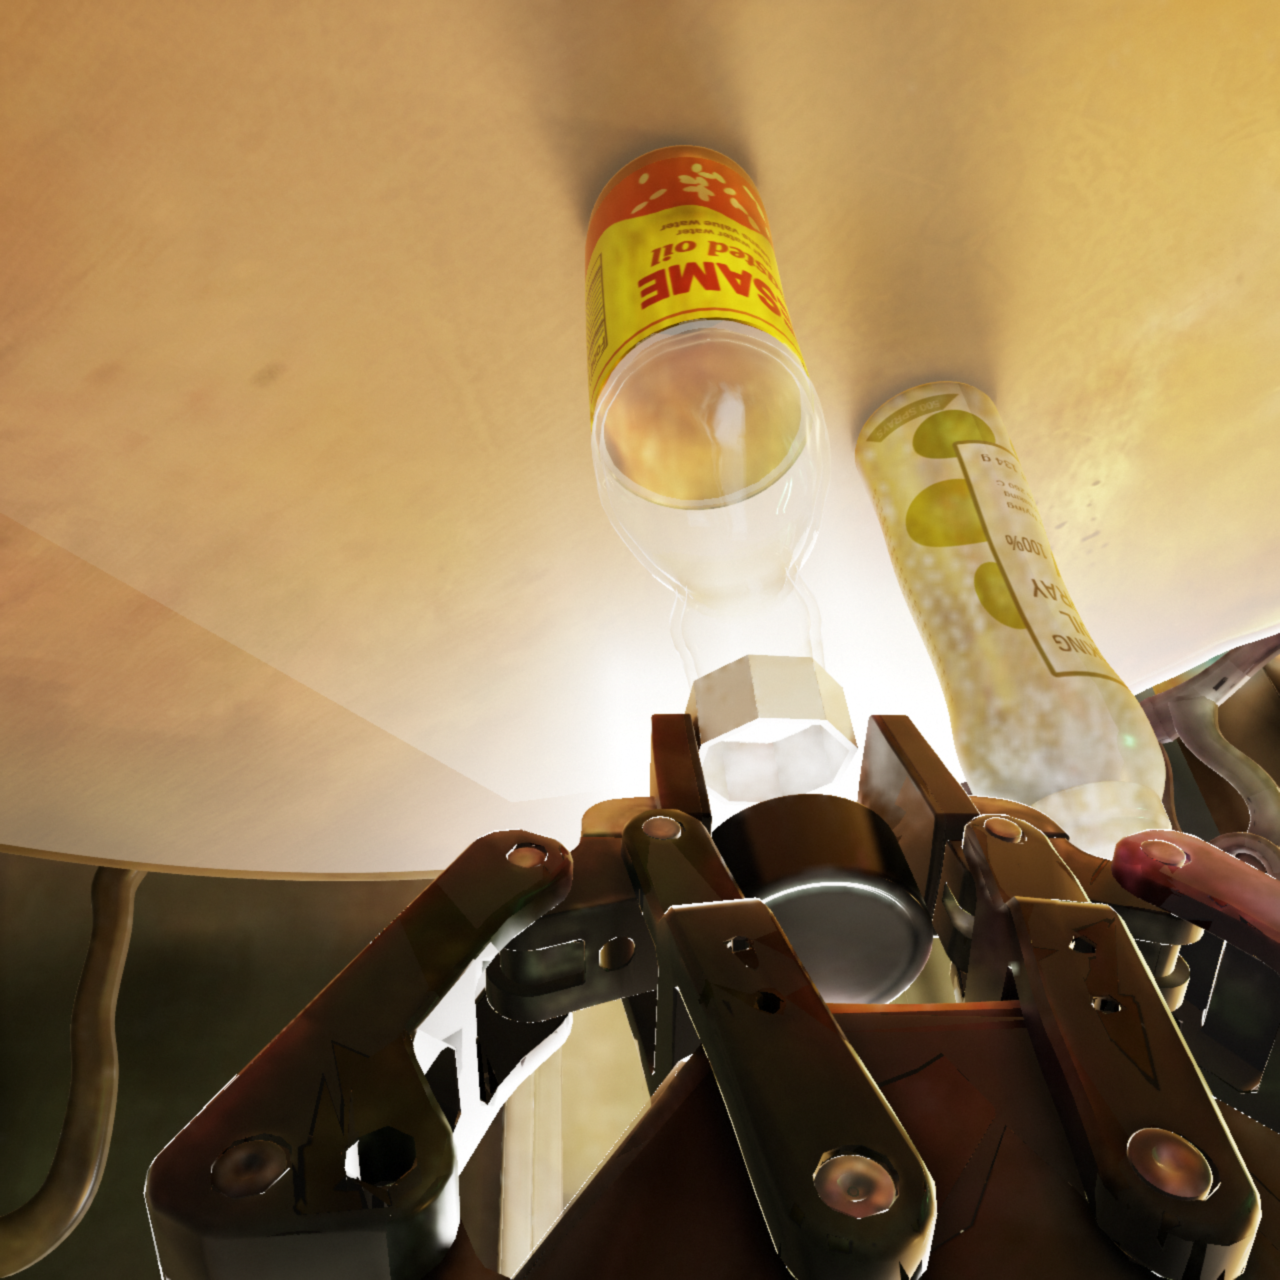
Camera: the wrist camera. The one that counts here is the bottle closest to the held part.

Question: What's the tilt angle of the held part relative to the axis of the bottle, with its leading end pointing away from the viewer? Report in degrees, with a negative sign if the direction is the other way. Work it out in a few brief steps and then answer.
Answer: If it were straight, the held part would be seen about 65° from end-on
It's seen about 48° from end-on
Its back end leans 65 - 48 = 17° toward the viewer, so its leading end points away from the viewer
Answer: 17
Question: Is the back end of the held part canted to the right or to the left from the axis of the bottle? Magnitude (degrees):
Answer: Right, 3 degrees
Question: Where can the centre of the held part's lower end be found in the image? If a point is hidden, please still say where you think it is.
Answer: [793, 872]
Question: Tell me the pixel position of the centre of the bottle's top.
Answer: [773, 764]
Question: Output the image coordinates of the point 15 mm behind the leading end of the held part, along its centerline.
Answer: [812, 947]
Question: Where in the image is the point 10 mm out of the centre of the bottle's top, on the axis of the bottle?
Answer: [781, 814]
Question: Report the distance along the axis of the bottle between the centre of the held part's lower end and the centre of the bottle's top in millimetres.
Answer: 20.8 mm
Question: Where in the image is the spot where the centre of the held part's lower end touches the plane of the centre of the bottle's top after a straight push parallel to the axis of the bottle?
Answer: [774, 764]
